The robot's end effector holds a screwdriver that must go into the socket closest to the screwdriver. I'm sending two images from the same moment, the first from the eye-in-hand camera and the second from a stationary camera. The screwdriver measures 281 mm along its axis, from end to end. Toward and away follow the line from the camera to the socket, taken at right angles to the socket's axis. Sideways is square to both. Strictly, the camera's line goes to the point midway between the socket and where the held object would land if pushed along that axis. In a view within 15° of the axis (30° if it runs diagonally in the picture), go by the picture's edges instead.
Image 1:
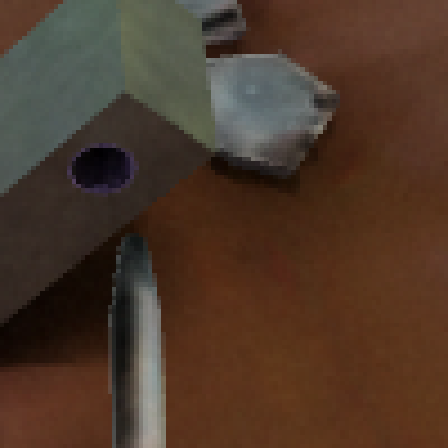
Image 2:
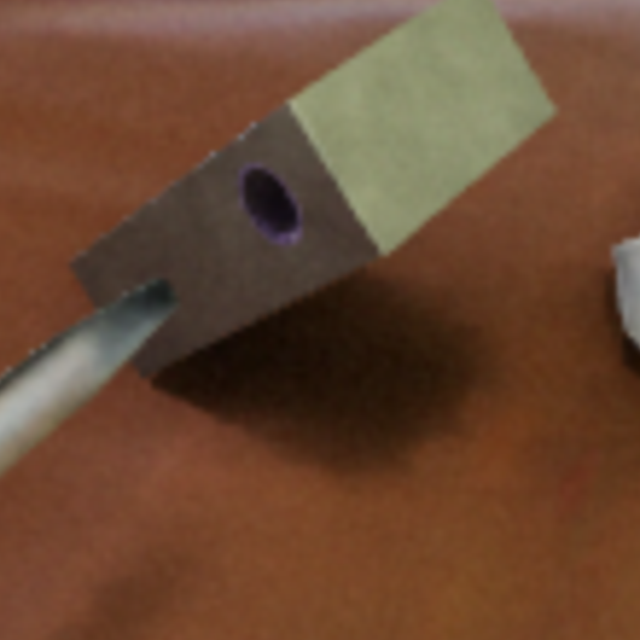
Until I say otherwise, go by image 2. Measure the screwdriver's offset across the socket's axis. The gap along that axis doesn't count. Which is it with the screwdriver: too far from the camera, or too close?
Too close to the camera, 4 mm.
